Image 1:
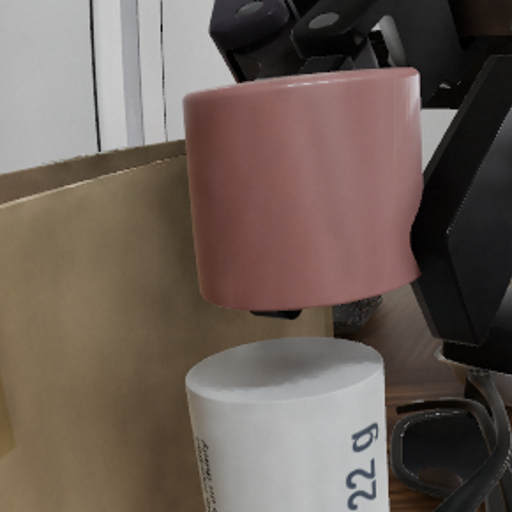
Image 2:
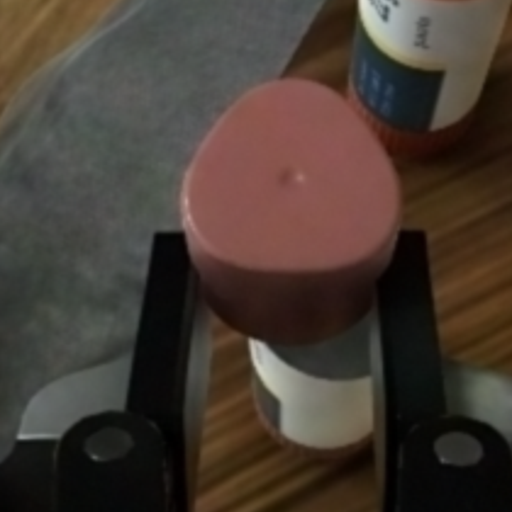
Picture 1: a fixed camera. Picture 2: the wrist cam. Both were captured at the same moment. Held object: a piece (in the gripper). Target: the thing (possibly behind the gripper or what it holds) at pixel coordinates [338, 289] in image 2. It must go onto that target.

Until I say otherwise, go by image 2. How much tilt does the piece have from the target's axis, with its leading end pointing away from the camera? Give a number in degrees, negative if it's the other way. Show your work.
Leading end at [289, 249]
20 mm back along its center line: [291, 192]
If it were straight, that would be at [291, 204]
The difference has a component of 12.2 px farther from the camera
At about 7.63 px/mm, that's 12.2 / 7.63 = 1.6 mm
Its top leans asin(1.6 / 20) = 5° that way, so its leading end points closer to the camera
Answer: -5
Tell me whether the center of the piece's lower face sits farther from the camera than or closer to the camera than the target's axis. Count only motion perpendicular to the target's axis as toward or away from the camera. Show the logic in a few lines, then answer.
Image 2: leading end at [289, 249], target at [338, 289]
Image 1: leading end at [313, 274], target at [283, 365]
Let g be the gap along the axis, d the offset away from image 2's camera, and s the offset to the right in image 2
s ≈ -7.3 mm
In image 2 it looks 4.2 mm out along the axis: 0.26 g + 0.96 d + 0.07 s = 4.2
In image 1 it looks 10.8 mm out along the axis: 0.95 g - 0.23 d + 0.21 s = 10.8
Solving: g = 13.3 mm, d = 1.3 mm
Answer: Farther
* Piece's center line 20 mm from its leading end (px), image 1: [296, 114]
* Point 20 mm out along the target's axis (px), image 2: [344, 250]
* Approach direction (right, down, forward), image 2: [0.04, 0.37, 0.93]
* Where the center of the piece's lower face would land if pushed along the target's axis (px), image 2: [289, 275]
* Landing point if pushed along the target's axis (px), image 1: [319, 375]
